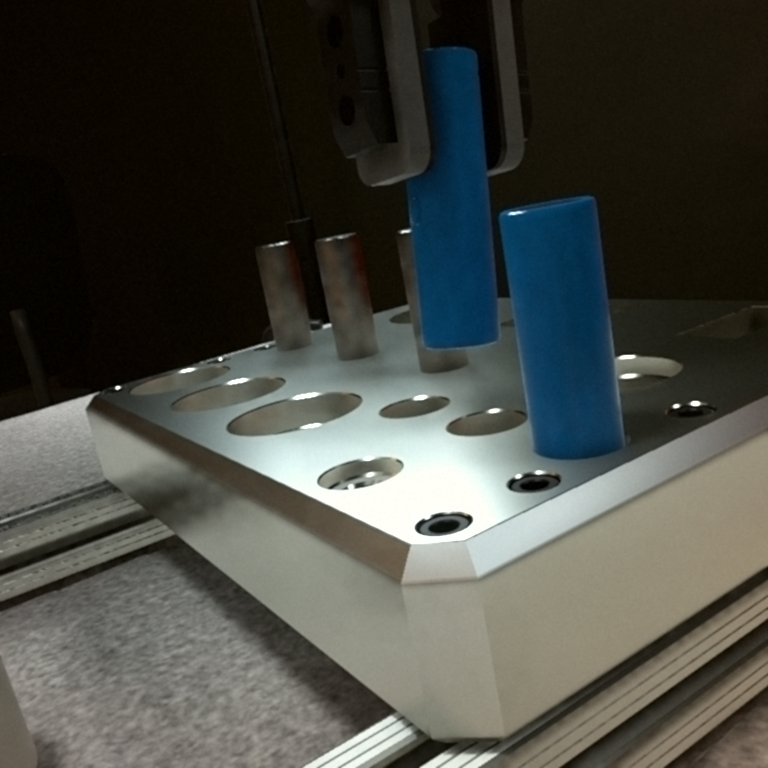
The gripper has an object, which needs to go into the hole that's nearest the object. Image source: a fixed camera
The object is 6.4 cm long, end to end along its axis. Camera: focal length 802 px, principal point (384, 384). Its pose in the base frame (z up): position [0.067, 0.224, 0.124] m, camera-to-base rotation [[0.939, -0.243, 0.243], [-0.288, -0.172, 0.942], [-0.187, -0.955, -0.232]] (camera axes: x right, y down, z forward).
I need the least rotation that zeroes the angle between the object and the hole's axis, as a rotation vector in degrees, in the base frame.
[3, -6, 0]

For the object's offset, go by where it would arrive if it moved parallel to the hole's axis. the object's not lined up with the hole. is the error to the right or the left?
to the left

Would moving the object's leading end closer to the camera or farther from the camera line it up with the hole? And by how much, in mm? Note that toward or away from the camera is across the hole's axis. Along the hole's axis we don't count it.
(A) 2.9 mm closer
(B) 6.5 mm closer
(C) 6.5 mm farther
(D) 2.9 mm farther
A

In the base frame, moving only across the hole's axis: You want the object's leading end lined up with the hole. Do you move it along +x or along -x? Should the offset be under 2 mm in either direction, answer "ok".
ok

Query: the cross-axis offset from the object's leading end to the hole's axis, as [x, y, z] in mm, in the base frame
[1.4, -3.7, 0.0]

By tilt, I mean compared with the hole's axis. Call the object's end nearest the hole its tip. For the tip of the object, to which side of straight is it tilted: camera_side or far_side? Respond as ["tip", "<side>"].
["tip", "camera_side"]

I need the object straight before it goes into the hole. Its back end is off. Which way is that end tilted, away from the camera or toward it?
Away from the camera.

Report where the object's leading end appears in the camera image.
(461, 344)

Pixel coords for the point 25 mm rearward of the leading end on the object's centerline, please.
(451, 235)

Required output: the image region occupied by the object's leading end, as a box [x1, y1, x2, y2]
[422, 338, 500, 350]

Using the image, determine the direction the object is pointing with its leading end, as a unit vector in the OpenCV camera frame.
[0.11, 0.98, 0.16]

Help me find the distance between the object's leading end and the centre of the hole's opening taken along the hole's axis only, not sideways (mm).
18.9

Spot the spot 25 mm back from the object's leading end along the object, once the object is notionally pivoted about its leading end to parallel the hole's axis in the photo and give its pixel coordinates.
(443, 236)

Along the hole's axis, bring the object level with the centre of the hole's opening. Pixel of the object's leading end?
(474, 420)
